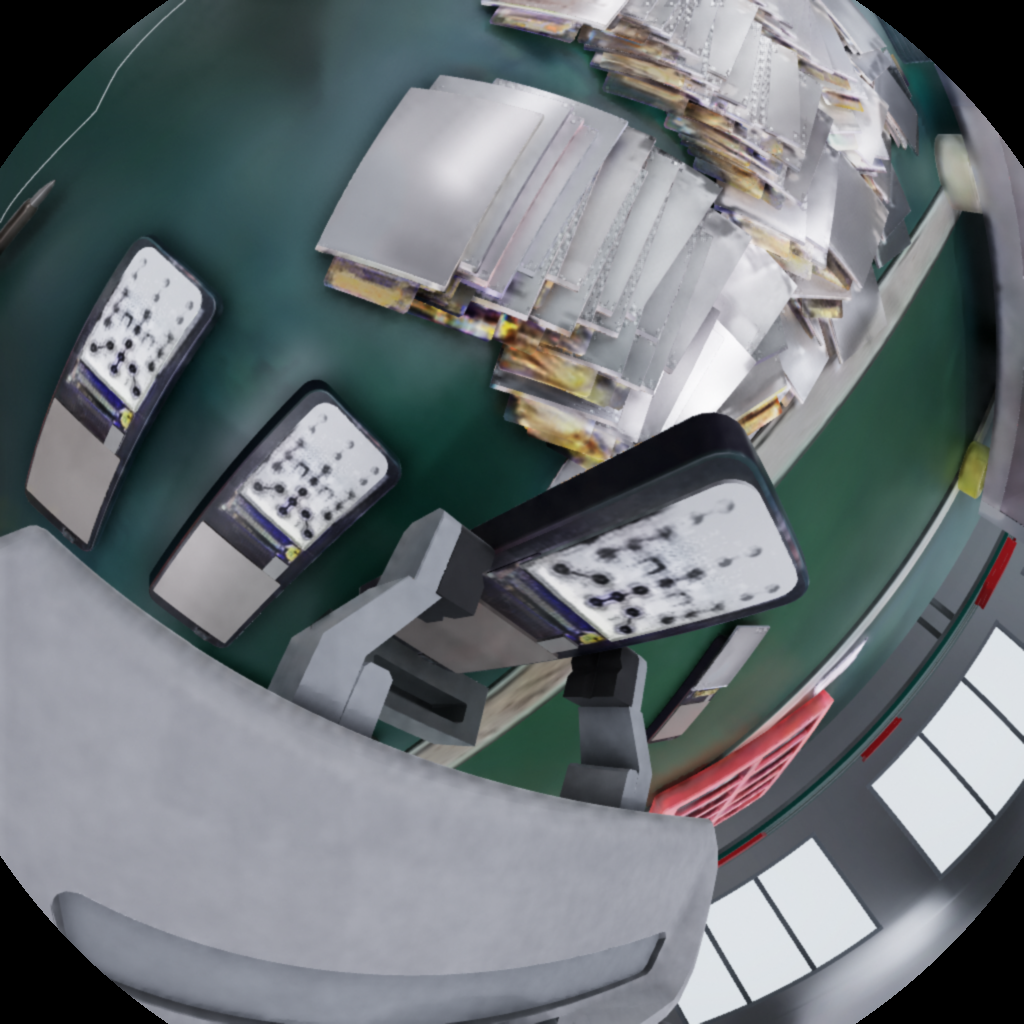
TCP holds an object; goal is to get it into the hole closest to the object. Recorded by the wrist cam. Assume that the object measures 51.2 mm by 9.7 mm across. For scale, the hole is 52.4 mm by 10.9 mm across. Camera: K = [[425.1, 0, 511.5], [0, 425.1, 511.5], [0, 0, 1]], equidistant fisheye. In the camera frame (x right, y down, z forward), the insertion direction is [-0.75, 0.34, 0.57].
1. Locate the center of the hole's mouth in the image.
(420, 692)
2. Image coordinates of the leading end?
(404, 635)
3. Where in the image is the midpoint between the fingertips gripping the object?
(545, 597)
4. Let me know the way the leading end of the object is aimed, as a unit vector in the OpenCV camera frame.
[-0.69, 0.35, 0.63]
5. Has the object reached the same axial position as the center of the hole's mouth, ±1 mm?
no
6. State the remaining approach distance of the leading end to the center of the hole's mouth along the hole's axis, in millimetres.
15.3 mm
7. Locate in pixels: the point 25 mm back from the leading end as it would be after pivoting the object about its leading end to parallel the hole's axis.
(448, 625)
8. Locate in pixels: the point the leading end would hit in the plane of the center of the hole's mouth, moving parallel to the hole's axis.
(383, 640)
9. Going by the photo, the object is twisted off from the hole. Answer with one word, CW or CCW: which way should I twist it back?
CCW
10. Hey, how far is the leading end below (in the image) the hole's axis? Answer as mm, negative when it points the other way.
-23.5
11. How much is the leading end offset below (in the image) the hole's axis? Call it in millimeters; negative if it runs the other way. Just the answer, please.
-23.5
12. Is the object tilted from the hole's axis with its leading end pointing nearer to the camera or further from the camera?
further
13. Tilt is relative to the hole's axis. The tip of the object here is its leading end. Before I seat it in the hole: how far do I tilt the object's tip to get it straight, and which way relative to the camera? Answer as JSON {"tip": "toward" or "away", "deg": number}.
{"tip": "toward", "deg": 5}
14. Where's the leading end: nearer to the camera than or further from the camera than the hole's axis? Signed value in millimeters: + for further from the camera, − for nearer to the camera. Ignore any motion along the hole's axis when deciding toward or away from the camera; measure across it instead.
-14.5
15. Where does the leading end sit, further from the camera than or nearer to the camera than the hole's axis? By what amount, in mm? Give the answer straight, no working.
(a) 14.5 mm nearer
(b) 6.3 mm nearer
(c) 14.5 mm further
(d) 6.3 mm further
a
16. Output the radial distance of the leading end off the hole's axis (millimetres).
27.6
